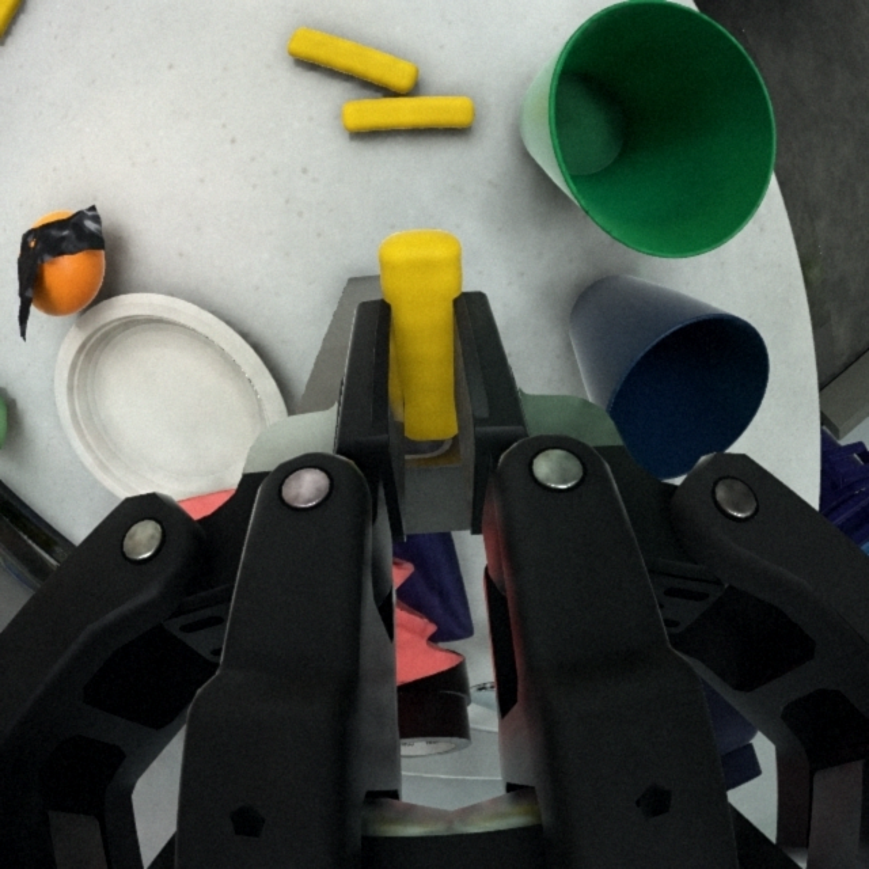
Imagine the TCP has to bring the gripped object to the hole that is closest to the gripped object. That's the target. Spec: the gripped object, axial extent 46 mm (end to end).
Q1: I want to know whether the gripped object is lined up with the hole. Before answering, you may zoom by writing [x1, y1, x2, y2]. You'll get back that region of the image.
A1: [210, 220, 570, 580]
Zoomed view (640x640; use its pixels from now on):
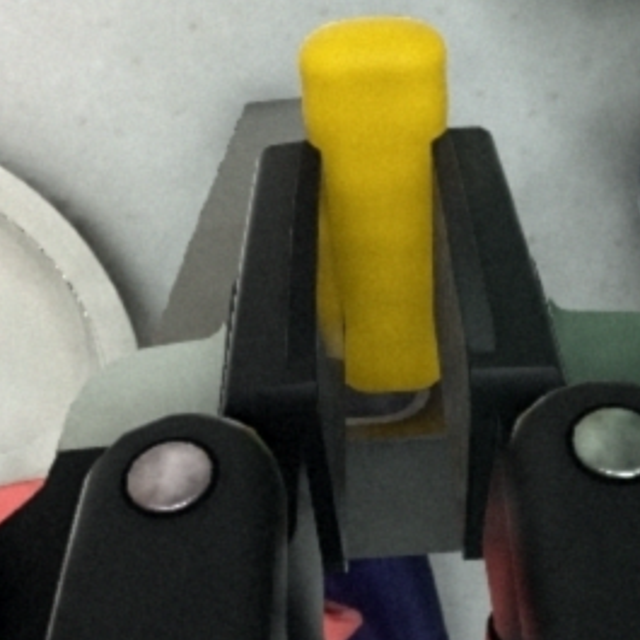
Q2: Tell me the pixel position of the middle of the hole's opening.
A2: (355, 388)
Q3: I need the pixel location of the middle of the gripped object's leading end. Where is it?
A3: (393, 375)
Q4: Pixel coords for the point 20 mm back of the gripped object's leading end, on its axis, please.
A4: (385, 247)
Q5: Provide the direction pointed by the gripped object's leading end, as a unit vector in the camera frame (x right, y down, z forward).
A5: [0.04, 0.69, 0.72]
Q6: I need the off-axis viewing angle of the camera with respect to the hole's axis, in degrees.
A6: 51 deg
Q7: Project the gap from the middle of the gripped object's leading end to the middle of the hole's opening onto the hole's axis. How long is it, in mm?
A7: 1.2 mm
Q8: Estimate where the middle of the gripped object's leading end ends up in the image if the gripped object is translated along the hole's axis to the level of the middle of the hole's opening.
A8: (393, 383)
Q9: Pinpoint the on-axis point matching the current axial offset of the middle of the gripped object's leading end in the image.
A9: (354, 380)
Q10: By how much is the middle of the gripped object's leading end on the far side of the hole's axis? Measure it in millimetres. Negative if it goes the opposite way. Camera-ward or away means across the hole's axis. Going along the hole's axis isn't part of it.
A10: 0.3
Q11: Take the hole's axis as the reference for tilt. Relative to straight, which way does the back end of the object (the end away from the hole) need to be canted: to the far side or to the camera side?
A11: Far side
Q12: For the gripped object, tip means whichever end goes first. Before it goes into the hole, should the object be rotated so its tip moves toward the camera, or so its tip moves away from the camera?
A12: It should be rotated so its tip moves toward the camera.
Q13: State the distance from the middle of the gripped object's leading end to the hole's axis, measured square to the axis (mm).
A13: 4.9 mm
